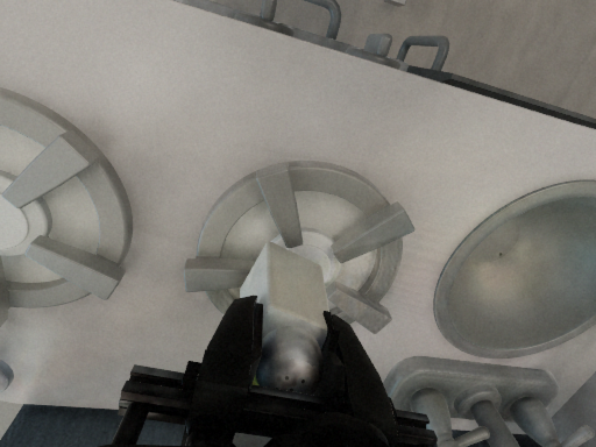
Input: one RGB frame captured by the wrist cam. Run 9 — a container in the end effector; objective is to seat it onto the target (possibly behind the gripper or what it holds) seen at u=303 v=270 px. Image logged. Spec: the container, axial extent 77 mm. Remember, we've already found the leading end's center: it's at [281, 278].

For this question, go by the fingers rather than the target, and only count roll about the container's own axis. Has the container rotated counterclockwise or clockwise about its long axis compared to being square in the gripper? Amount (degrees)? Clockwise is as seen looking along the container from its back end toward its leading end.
clockwise, 13°
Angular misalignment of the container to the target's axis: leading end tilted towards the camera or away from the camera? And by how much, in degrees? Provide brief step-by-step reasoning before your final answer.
If it were straight, the container would be seen about 38° from end-on
It's seen about 29° from end-on
Its back end leans 38 - 29 = 9° towards the camera, so its leading end points away from the camera
=> away, 9°
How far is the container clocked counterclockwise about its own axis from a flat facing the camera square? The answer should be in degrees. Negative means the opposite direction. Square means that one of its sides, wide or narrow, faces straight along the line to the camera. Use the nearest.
-32
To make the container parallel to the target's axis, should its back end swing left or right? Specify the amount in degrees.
0°
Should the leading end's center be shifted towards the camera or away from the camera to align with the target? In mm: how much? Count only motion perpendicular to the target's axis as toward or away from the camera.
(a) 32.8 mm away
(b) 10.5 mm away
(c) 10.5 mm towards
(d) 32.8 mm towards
b
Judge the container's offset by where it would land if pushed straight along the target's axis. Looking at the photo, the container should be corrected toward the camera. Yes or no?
No
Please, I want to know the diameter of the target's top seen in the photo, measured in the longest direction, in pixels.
58 px
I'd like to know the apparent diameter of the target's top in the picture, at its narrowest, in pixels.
46 px
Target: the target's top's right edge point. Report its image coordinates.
[332, 266]
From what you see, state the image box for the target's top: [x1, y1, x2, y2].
[274, 245, 331, 292]
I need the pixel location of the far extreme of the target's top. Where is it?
[306, 292]
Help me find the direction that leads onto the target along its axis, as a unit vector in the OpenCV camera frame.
[-0.10, -0.48, 0.87]
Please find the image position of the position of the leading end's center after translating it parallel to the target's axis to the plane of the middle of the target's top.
[279, 259]
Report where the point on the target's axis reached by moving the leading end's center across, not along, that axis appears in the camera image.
[307, 289]
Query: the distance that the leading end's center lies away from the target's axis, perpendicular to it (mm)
17.3 mm
